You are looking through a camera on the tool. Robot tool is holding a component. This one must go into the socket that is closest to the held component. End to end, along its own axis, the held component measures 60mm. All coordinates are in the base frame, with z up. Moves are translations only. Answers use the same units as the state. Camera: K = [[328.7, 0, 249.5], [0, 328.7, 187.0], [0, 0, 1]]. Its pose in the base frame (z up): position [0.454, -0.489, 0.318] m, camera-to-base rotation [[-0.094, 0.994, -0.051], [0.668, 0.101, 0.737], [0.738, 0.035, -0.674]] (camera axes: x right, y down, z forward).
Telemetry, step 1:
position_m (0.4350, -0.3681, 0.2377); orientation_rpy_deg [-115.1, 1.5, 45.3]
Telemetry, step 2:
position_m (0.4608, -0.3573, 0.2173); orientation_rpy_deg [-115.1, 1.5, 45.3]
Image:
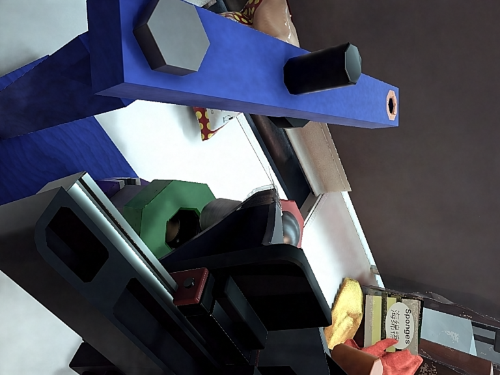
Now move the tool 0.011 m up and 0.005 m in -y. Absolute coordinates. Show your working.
Now at (0.4608, -0.3573, 0.2173)
Move by (0.0000, -0.0050, 0.0110)
x: 0.4608 + 0.0000 = 0.4608
y: -0.3573 - 0.0050 = -0.3623
z: 0.2173 + 0.0110 = 0.2283
=> (0.4608, -0.3623, 0.2283)

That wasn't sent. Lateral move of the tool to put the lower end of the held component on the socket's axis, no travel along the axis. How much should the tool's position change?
(0.0103, -0.0049, 0.0000)
